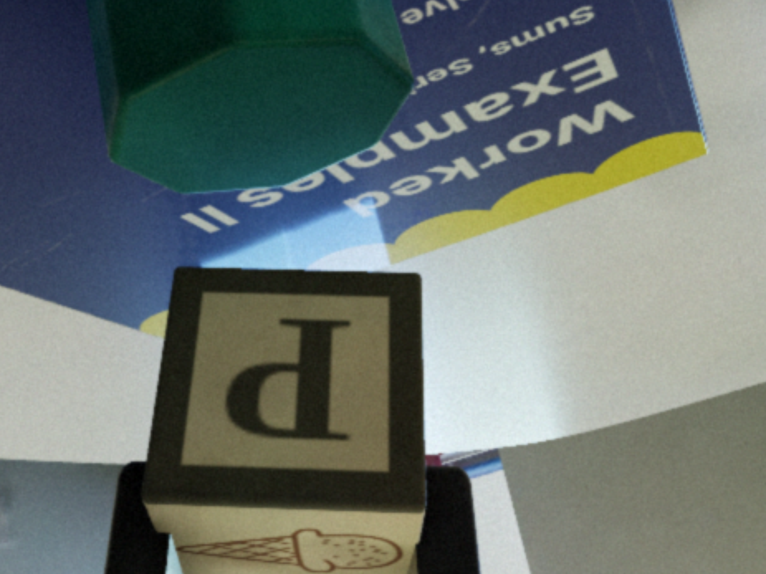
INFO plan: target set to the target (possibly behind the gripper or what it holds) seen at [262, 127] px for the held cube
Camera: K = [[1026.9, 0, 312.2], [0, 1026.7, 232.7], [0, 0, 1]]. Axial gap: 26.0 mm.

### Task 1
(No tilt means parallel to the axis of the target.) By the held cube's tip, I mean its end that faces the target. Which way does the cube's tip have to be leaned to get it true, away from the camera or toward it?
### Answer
Toward

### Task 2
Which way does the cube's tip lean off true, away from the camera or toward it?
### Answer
Away

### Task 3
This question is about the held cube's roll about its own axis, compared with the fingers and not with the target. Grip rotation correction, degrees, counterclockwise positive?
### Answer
-2.3°

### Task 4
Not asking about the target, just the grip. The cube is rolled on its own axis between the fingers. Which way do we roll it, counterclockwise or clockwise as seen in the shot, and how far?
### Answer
Clockwise, 2.3°

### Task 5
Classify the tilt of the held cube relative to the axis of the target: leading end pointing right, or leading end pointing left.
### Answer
Right

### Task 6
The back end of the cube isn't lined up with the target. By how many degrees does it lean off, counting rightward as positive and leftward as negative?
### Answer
-12.7°

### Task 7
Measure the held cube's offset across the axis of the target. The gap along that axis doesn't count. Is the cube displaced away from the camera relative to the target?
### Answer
Yes

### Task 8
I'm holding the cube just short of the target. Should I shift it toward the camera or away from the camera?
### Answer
I should shift it toward the camera.

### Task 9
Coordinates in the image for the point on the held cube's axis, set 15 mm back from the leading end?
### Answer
(294, 442)

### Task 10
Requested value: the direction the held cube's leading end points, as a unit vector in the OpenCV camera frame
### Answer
[0.04, -0.81, 0.58]

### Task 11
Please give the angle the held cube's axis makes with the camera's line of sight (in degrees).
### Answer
60.1

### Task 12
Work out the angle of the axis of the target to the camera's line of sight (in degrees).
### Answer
61.3

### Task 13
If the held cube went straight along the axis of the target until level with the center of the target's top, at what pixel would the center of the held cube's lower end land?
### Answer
(265, 157)
